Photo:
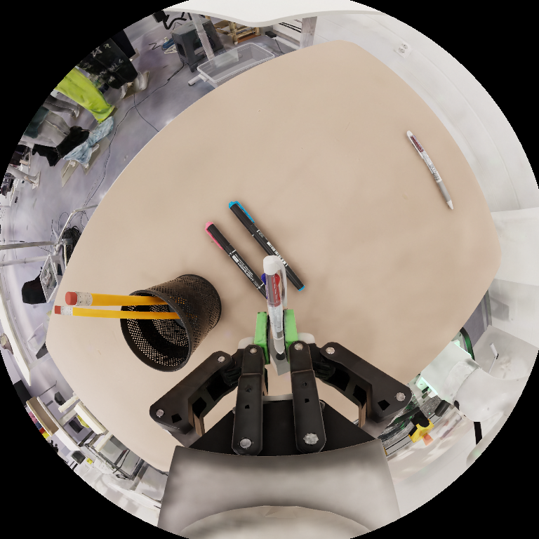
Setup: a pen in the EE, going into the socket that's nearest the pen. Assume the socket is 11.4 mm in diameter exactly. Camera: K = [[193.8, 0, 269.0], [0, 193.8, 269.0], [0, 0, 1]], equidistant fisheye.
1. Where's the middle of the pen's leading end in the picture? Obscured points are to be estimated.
(280, 352)

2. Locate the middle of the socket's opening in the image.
(280, 356)

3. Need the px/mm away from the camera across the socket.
0.7

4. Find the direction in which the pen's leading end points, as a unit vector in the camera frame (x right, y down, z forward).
[0.09, 0.70, 0.71]

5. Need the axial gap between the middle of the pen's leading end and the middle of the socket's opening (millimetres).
2 mm

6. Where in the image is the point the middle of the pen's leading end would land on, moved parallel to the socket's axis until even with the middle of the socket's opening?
(280, 354)

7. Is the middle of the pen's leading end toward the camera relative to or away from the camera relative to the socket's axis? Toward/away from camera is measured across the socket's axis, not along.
Away

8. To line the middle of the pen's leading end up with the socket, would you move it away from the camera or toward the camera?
Toward

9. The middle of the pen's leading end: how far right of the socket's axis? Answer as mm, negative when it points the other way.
0

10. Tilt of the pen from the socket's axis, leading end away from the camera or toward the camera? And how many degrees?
Away, 15°

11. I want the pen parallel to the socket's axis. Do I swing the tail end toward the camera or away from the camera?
Away
